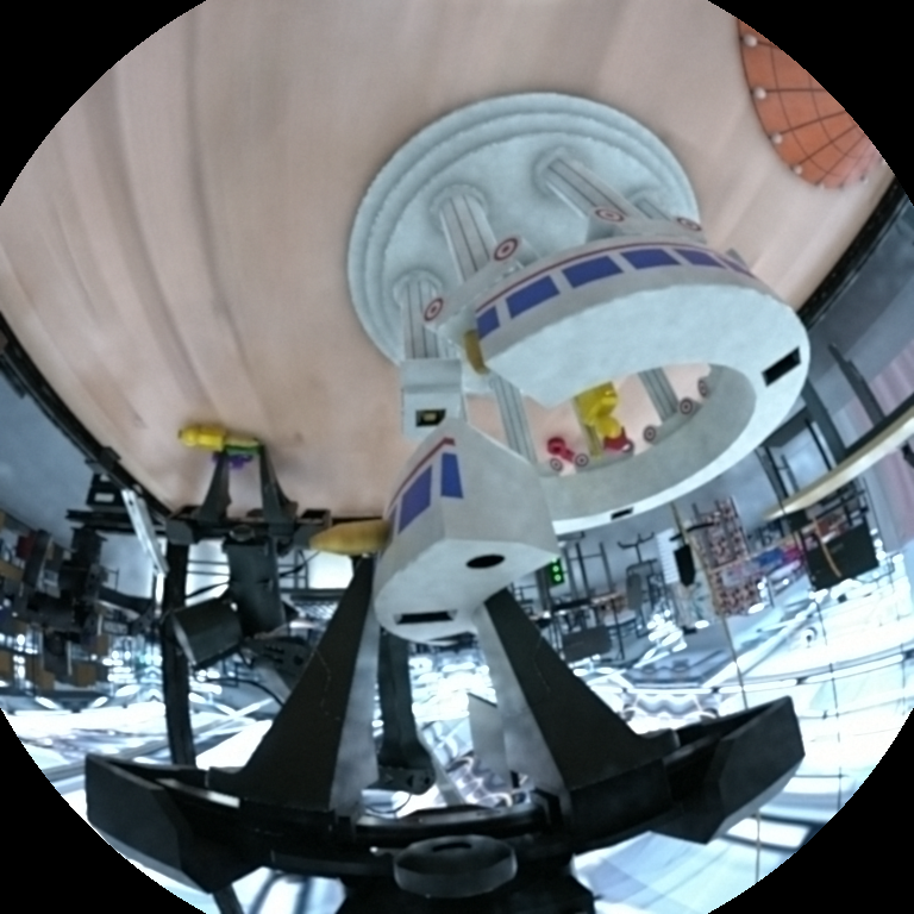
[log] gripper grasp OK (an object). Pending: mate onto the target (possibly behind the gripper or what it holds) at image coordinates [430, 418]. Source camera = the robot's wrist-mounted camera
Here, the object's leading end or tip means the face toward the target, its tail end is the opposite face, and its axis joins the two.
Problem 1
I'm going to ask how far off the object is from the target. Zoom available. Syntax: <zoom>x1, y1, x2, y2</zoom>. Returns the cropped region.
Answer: <zoom>300, 330, 620, 650</zoom>
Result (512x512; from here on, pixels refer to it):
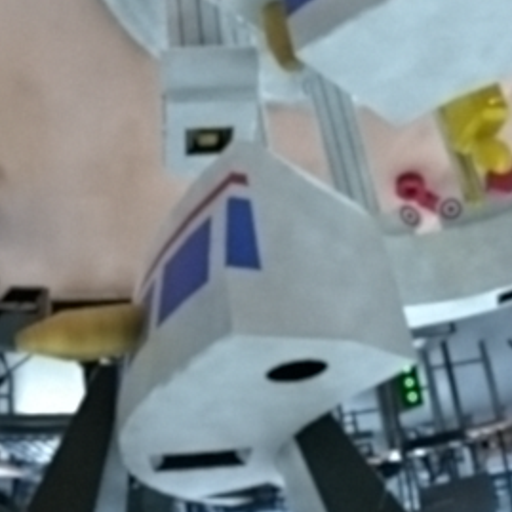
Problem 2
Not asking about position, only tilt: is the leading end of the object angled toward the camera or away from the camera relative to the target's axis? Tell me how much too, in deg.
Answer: Away, 9°
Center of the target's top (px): (209, 142)
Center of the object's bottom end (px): (229, 328)
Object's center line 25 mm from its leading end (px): (243, 444)
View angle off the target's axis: 55°
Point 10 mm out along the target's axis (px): (212, 175)
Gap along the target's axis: 49 mm
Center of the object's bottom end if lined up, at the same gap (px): (230, 331)
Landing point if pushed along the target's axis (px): (207, 137)
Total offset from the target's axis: 2 mm
